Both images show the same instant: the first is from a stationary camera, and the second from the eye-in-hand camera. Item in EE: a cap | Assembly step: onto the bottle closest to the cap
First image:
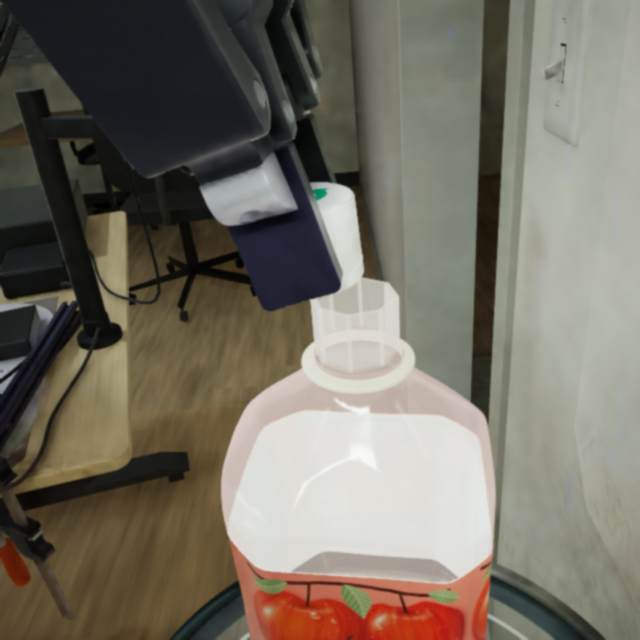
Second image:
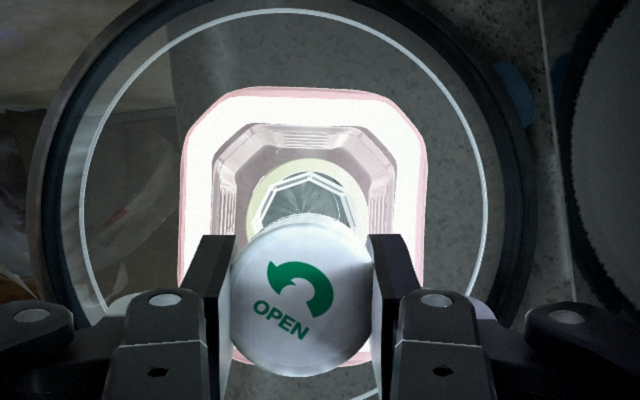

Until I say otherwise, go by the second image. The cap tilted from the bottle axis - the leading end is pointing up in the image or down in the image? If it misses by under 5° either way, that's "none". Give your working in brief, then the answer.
Leading end at [304, 284]
20 mm back along its center line: [304, 299]
If it were straight, that would be at [305, 295]
The difference has a component of 3.3 px down in the image
At about 5.14 px/mm, that's 3.3 / 5.14 = 0.6 mm
Its rear end leans asin(0.6 / 20) = 2° that way, so its leading end points up in the image
Final answer: none

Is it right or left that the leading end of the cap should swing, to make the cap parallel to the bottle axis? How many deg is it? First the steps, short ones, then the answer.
Leading end at [304, 284]
20 mm back along its center line: [304, 299]
If it were straight, that would be at [305, 295]
The difference has a component of 1.2 px left
At about 5.14 px/mm, that's 1.2 / 5.14 = 0.2 mm
Its rear end leans asin(0.2 / 20) = 1° that way, so its leading end points right
Final answer: 1° left

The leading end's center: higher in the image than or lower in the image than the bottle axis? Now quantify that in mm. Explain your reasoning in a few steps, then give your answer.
Leading end at [304, 284], bottle at [306, 226]
Gap along the axis ≈ 5.9 mm
Pushed straight on, it lands at [304, 282]
Its miss has a component of 55.5 px down in the image
Scale that way ≈ 4.36 px/mm
Offset = 55.5 / 4.36 = 12.7 mm
Final answer: 12.7 mm lower
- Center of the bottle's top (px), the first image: [353, 295]
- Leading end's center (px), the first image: [308, 277]
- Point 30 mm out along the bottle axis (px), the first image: [347, 192]
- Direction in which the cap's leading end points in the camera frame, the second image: [-0.02, -0.03, 1.00]
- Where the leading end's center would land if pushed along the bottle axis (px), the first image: [309, 295]

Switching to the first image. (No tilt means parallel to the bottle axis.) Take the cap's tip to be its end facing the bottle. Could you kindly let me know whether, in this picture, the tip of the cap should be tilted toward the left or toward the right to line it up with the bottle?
The tip should be tilted toward the left.
